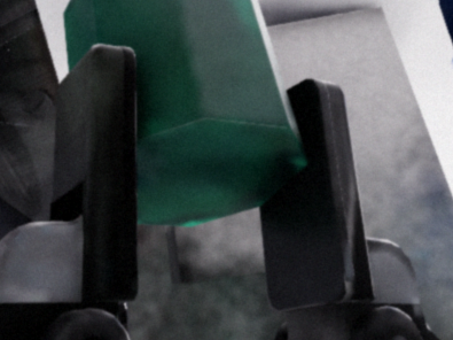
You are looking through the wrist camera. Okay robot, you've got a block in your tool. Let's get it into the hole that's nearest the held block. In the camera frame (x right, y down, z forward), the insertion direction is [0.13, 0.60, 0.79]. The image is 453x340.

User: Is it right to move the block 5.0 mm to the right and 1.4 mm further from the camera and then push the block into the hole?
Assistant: Not yet. Tilt the block's rear end 12 degrees to the right, pivoting on its leading end. Roll it 3 degrees clockwise, as seen from its rear end. Then make that move, and guide it straight in.
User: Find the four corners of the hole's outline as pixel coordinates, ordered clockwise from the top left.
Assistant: (153, 121), (302, 95), (345, 258), (171, 288)
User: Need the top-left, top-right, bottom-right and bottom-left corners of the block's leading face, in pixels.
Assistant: (153, 62), (228, 35), (273, 203), (183, 231)
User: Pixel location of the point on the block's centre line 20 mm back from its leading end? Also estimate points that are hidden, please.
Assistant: (175, 81)
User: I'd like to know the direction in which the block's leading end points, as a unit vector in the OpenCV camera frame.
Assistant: [0.33, 0.55, 0.77]
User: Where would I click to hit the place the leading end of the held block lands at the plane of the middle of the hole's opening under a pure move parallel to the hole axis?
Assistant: (223, 193)
